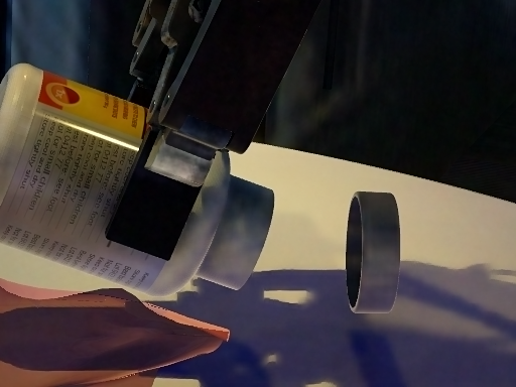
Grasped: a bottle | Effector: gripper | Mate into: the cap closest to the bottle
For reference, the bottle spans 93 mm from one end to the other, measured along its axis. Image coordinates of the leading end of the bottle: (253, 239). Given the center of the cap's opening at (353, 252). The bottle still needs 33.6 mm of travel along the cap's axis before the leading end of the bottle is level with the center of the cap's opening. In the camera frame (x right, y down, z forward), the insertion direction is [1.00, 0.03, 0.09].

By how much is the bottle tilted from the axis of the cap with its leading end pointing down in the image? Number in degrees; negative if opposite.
18

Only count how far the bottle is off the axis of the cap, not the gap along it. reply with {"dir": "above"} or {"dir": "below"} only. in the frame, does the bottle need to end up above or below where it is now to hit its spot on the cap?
{"dir": "below"}

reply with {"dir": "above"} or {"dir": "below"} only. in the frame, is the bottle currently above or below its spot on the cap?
{"dir": "above"}

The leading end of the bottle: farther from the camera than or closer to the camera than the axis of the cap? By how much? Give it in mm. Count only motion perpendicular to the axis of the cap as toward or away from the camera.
Can't tell exactly from this view: probably between 9.0 mm closer and 2.0 mm farther. A closer look or another angle would help.

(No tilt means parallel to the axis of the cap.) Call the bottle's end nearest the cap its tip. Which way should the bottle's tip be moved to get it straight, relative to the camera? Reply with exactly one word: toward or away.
toward

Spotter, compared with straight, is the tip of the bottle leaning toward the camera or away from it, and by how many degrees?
Away from the camera, 8°
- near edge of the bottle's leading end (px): (265, 242)
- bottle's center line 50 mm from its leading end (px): (109, 188)
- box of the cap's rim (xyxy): [346, 196, 362, 307]
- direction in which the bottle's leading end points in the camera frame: [0.92, 0.33, 0.22]
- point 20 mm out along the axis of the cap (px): (293, 250)
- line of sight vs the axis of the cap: 82°
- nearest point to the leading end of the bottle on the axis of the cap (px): (252, 249)
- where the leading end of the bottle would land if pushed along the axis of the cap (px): (355, 242)
